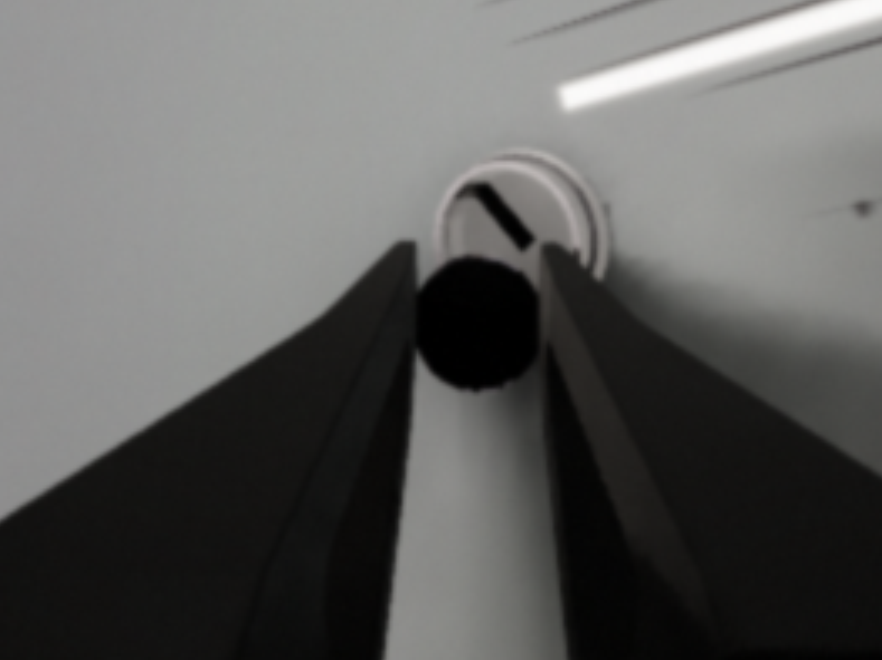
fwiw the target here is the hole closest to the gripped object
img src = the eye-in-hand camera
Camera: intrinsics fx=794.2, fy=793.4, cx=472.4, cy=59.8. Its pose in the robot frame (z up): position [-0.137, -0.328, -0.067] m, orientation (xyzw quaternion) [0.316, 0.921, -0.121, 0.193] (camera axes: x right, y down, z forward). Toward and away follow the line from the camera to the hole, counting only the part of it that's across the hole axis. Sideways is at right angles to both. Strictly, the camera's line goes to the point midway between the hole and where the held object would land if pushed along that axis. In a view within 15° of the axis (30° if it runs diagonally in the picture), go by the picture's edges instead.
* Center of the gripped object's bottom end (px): (477, 319)
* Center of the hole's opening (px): (503, 241)
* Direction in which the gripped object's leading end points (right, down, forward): [0.00, 0.15, 0.99]
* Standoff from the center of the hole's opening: 5 mm
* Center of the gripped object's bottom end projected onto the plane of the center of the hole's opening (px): (490, 314)
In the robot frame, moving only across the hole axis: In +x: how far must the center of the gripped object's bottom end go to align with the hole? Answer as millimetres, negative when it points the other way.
-9
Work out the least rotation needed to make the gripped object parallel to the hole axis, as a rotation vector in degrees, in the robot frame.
[13, 22, 0]
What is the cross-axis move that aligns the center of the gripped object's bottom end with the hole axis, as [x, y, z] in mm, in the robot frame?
[-8.8, -7.8, 0.0]
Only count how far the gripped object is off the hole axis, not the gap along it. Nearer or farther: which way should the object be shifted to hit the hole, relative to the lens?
Nearer
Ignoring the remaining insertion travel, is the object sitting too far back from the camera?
Yes.
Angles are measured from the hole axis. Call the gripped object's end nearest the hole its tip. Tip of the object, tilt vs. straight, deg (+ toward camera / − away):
-25°
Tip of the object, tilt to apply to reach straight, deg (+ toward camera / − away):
25°
